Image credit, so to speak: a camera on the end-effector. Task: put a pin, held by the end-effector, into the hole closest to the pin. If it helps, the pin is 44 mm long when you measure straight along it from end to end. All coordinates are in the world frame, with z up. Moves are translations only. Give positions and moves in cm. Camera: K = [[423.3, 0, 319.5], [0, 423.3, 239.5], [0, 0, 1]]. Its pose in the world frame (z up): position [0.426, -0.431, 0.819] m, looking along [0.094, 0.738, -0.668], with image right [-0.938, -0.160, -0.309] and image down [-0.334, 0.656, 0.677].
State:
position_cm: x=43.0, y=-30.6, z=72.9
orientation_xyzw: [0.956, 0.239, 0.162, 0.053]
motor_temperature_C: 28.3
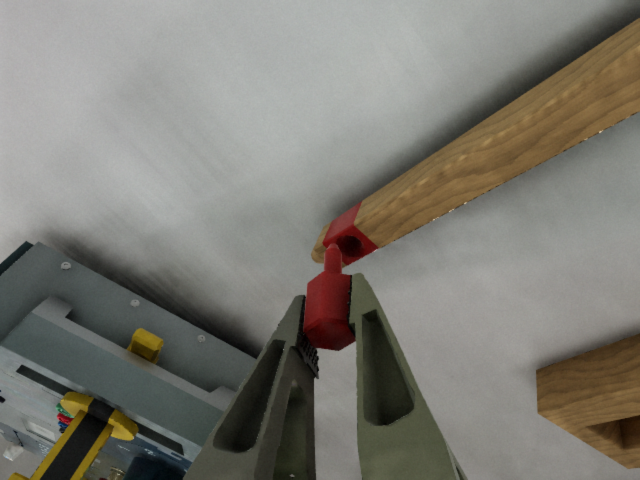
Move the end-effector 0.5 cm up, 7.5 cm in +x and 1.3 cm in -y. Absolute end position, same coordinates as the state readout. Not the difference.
x=50.5, y=-31.9, z=73.4
